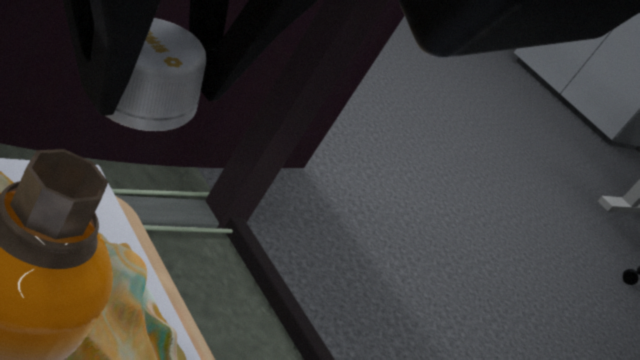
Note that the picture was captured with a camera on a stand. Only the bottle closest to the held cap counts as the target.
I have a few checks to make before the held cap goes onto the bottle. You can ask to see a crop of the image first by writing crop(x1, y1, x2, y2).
crop(0, 0, 290, 290)
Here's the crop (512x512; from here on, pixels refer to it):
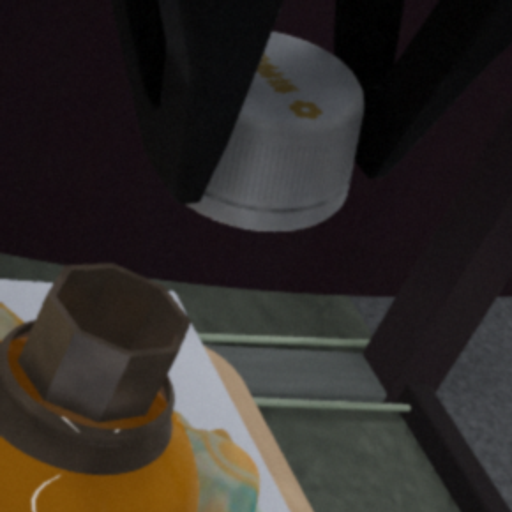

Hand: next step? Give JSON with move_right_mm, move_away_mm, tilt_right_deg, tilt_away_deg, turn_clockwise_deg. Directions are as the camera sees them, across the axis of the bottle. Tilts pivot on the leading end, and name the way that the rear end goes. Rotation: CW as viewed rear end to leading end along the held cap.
{"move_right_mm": -9.9, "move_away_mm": 1.0, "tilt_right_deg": 13, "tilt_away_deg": 8, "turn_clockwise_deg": 0}

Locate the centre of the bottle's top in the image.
(121, 308)

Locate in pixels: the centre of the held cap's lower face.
(254, 173)

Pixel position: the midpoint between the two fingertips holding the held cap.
(269, 168)

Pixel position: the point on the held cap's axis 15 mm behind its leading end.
(268, 98)

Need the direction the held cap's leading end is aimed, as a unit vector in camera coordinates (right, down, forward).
[-0.29, 0.74, 0.61]

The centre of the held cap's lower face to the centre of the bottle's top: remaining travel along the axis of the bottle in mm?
37 mm

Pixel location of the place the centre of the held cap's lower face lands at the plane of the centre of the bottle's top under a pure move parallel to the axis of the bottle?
(173, 335)
